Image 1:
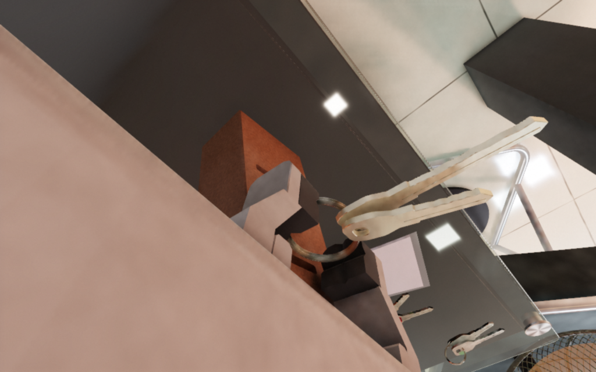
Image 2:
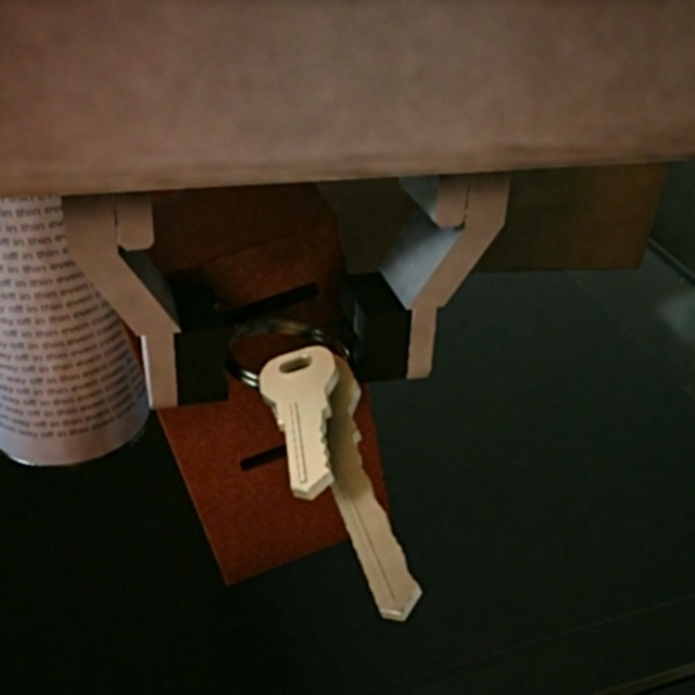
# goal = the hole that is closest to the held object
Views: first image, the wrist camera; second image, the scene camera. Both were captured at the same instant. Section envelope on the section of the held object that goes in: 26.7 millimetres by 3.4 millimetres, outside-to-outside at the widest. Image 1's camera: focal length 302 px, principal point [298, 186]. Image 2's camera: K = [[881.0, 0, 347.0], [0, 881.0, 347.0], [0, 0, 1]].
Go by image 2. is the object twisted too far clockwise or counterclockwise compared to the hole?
clockwise
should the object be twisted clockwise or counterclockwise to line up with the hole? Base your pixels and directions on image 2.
counterclockwise
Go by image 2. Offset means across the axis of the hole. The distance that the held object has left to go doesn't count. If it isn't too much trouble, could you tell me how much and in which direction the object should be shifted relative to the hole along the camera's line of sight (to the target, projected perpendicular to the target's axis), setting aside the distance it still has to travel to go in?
4.1 mm toward the camera
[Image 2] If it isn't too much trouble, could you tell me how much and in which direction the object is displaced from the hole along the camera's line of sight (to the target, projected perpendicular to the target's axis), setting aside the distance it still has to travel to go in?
4.1 mm away from the camera
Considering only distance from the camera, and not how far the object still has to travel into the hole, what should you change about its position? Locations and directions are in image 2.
Move it closer to the camera
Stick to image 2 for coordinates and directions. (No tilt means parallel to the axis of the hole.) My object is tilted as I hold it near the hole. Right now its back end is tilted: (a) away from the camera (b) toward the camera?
b
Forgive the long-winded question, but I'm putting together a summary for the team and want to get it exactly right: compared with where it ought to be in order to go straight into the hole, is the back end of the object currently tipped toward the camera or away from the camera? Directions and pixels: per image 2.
Toward
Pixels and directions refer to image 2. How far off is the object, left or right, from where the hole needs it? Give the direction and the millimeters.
2.4 mm right
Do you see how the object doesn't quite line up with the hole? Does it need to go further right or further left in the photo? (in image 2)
It needs to go further left.
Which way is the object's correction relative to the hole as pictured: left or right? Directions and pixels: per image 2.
Left
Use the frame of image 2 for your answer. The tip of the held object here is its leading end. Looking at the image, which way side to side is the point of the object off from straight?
Right
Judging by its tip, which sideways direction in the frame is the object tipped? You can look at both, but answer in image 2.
Right
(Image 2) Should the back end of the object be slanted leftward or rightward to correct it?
It should be slanted rightward.
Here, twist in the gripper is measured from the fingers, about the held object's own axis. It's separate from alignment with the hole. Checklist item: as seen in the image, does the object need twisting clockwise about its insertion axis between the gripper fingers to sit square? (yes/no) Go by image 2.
No
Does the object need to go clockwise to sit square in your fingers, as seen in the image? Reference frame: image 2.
No
